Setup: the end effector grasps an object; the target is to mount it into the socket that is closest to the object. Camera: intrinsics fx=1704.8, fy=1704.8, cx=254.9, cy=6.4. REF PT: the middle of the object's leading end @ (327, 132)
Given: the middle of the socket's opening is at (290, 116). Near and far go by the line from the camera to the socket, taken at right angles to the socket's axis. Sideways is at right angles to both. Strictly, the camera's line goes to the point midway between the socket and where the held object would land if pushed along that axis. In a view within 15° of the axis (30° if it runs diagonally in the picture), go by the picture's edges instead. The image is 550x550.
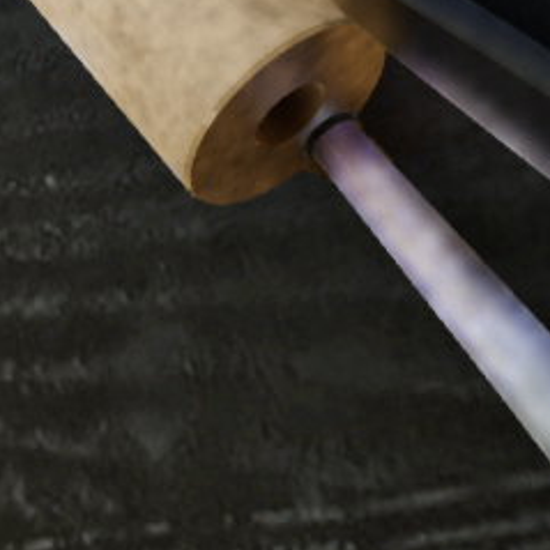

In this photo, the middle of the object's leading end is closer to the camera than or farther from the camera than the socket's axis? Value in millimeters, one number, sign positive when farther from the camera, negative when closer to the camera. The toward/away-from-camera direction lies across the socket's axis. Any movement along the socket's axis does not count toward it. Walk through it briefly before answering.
Leading end at (327, 132), socket at (290, 116)
Gap along the axis ≈ 0.4 mm
Pushed straight in, it lands at (325, 129)
Its miss has a component of 33.5 px farther from the camera
Scale that way ≈ 4.37 px/mm
Offset = 33.5 / 4.37 = 7.7 mm
So: 7.7

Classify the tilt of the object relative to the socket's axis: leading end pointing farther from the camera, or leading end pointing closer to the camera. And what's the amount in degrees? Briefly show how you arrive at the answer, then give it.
Leading end at (327, 132)
20 mm back along its center line: (460, 289)
If it were straight, that would be at (464, 283)
The difference has a component of 1.8 px farther from the camera
At about 3.26 px/mm, that's 1.8 / 3.26 = 0.6 mm
Its tail end leans asin(0.6 / 20) = 2° that way, so its leading end points closer to the camera
So: Closer, 2 degrees

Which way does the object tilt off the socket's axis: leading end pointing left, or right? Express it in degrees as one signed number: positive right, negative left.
2

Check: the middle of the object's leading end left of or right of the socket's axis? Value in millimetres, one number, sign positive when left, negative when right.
-1.6
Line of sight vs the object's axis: 68 degrees
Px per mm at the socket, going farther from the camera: 4.6
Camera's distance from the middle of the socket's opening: 15.7 cm
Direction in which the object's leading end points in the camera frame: [-0.58, -0.68, 0.45]
